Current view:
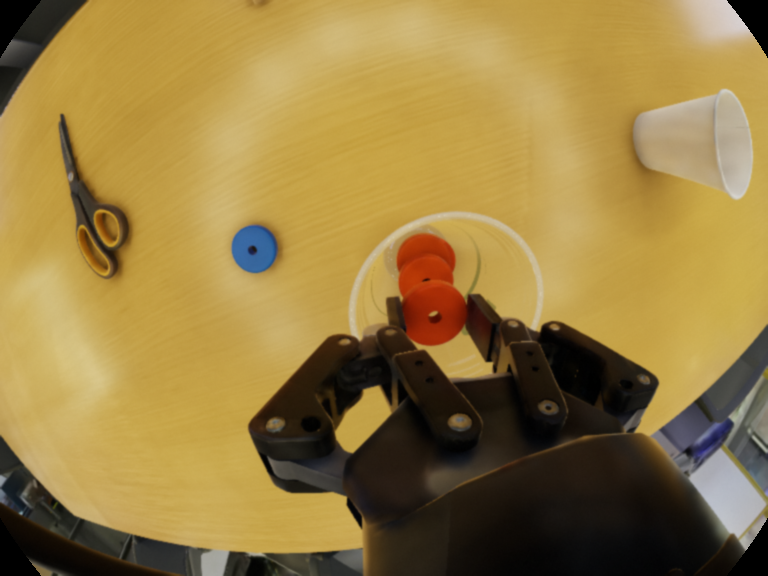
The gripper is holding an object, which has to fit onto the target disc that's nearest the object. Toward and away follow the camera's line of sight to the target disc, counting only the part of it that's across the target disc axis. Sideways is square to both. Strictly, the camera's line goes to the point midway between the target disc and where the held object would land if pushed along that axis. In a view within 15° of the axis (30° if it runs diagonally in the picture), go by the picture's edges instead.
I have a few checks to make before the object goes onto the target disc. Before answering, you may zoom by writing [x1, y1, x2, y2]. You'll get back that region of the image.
[360, 220, 480, 340]
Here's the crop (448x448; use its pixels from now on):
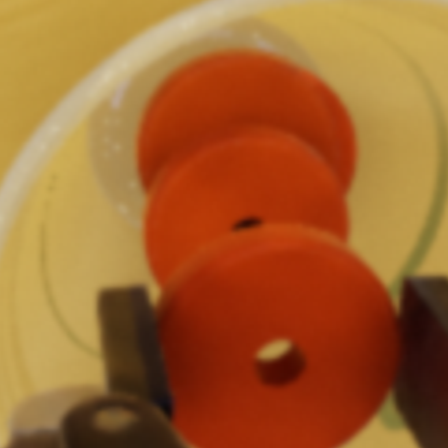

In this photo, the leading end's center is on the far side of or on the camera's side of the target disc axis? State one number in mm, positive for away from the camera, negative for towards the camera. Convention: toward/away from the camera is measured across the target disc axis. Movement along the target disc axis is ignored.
+1.4

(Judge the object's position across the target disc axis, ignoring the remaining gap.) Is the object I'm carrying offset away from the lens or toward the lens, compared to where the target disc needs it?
It's offset away from the lens.
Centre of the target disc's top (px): (250, 237)
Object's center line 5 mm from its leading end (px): (274, 351)
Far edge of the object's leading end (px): (314, 430)
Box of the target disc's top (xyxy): [148, 137, 350, 333]
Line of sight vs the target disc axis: 23°
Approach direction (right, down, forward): [-0.05, -0.35, 0.93]
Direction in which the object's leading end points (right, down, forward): [-0.05, -0.36, 0.93]
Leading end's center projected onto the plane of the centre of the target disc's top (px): (230, 255)
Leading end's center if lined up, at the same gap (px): (291, 316)
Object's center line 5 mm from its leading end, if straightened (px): (274, 351)
